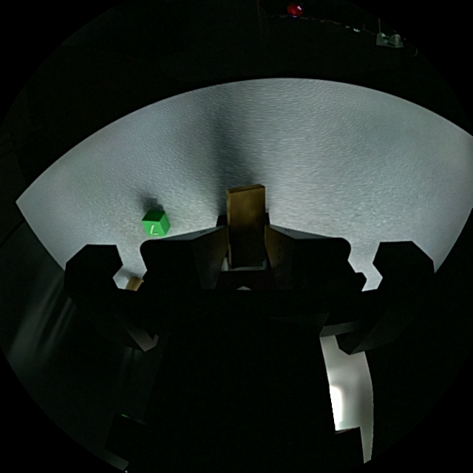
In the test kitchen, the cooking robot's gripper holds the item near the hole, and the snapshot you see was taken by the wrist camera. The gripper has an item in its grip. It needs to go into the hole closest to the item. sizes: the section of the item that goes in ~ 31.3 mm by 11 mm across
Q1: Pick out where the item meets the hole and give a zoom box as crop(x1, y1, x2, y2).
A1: crop(180, 160, 320, 300)
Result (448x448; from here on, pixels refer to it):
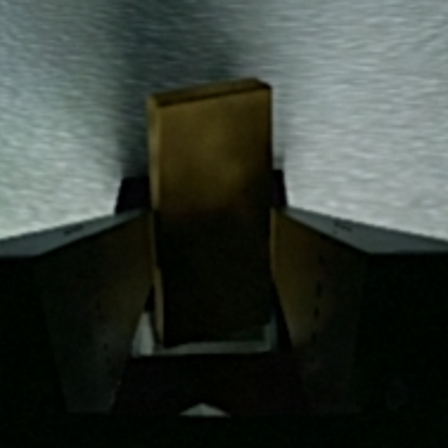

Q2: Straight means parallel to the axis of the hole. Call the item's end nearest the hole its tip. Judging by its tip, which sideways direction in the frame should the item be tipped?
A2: Right

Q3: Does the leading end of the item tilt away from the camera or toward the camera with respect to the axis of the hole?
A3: Toward

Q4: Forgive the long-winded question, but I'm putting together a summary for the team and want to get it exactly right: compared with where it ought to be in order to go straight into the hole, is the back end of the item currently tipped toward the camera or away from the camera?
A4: Away

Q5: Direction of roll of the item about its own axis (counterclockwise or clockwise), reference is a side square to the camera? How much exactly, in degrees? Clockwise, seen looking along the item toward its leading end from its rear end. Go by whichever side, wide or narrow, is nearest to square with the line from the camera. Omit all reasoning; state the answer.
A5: 15° counterclockwise

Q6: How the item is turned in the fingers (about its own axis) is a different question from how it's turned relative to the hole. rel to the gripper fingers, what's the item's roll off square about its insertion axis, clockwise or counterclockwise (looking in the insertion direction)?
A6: counterclockwise

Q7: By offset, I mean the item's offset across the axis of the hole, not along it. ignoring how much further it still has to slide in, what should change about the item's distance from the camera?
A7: make it farther

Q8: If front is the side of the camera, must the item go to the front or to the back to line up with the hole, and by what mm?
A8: To the back, 3 mm.

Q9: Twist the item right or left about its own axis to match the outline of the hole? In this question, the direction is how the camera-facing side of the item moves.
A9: Left
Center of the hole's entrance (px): (204, 331)
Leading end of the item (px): (213, 326)
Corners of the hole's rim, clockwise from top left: (145, 311), (267, 307), (269, 351), (139, 354)
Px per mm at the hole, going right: 3.4
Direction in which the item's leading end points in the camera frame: [0.08, 0.87, 0.48]
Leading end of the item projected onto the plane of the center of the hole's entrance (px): (214, 337)
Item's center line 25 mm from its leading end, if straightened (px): (206, 262)
